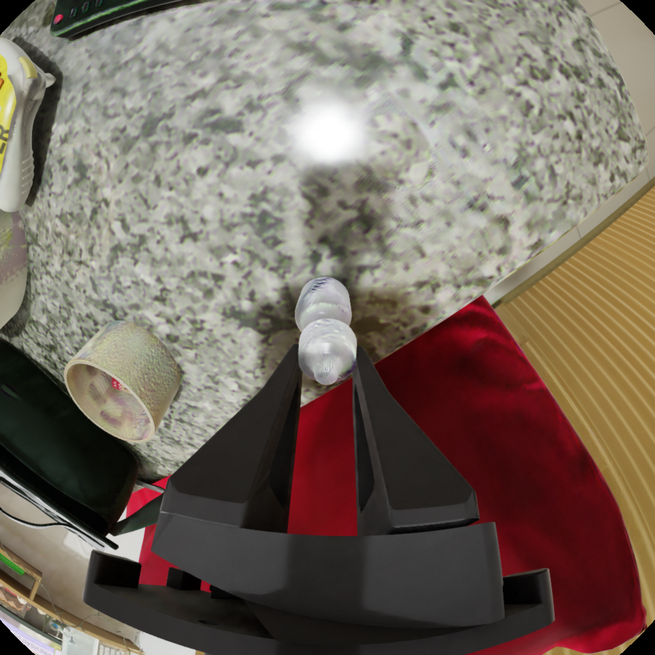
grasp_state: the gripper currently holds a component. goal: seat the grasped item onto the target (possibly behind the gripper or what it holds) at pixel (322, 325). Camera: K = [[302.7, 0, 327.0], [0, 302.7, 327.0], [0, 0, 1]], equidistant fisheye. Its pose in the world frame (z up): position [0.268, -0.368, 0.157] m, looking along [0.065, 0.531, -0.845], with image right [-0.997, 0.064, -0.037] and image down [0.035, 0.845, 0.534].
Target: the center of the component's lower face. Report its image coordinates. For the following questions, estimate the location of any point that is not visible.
[328, 341]
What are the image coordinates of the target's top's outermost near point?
[323, 310]
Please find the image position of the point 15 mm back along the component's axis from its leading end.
[326, 366]
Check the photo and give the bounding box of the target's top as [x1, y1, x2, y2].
[305, 310, 339, 339]
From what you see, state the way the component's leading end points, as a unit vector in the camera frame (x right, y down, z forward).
[0.03, -0.58, 0.81]
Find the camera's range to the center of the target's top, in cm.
14.9 cm
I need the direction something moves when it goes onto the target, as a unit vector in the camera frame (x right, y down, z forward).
[0.04, -0.53, 0.84]
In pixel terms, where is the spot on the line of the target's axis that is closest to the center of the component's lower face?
[318, 359]
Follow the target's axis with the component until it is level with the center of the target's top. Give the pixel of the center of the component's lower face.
[330, 308]
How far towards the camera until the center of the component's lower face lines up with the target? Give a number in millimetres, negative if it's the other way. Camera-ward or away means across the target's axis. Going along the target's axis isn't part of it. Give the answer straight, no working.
-9.7
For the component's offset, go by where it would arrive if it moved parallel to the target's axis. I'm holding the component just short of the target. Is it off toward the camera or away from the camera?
It's off toward the camera.
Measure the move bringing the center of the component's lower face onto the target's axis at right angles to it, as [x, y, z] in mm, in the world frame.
[4.4, 9.2, 0.0]
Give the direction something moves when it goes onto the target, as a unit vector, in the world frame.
[0.00, 0.00, -1.00]
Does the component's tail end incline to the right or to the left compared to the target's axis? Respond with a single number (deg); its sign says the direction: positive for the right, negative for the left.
0.4
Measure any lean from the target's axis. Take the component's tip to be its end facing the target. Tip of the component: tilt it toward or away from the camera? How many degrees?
Away, 3.2°
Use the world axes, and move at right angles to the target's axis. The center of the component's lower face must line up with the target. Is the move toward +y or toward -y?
+y
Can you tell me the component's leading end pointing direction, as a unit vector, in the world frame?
[0.00, -0.06, -1.00]
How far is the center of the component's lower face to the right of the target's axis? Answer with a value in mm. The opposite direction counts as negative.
3.2
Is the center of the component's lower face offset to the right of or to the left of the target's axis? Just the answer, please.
Right
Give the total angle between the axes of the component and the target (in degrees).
3.2
